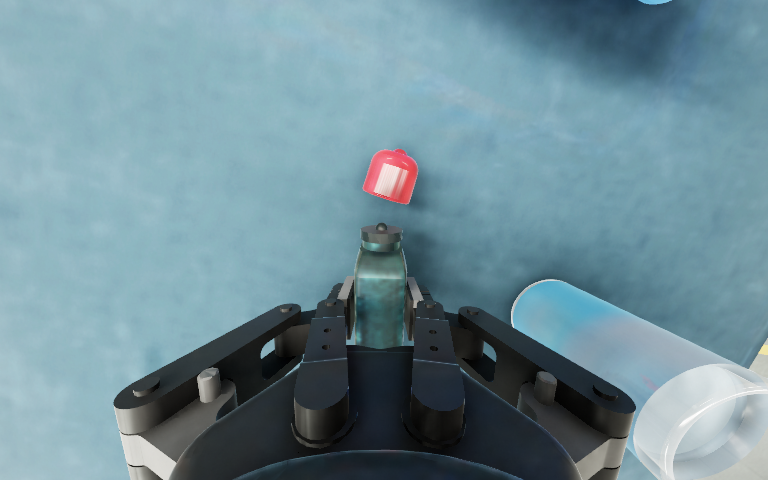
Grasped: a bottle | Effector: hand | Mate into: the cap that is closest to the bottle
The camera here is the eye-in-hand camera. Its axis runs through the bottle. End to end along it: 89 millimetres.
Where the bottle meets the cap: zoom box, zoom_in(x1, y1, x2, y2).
zoom_in(240, 160, 440, 360)
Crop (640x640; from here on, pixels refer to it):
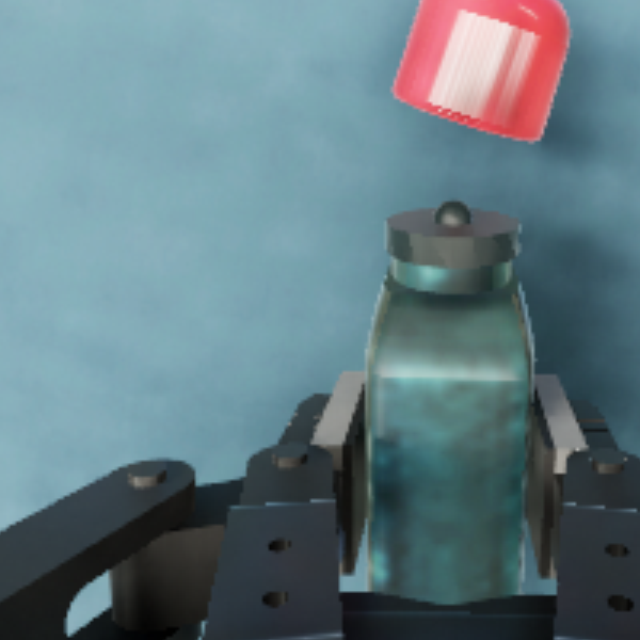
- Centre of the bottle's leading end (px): (453, 199)
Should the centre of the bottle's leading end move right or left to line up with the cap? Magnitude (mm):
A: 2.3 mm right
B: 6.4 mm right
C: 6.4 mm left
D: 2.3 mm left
D
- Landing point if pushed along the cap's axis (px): (476, 127)
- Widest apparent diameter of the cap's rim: 134 px
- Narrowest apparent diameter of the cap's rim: 10 px
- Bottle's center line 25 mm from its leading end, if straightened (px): (412, 329)
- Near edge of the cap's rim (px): (463, 123)
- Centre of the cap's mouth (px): (465, 118)
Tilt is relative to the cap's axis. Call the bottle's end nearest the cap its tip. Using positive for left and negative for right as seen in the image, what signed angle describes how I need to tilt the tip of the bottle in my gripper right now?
-16°
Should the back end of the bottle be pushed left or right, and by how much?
Left, 16°
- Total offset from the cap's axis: 11.2 mm
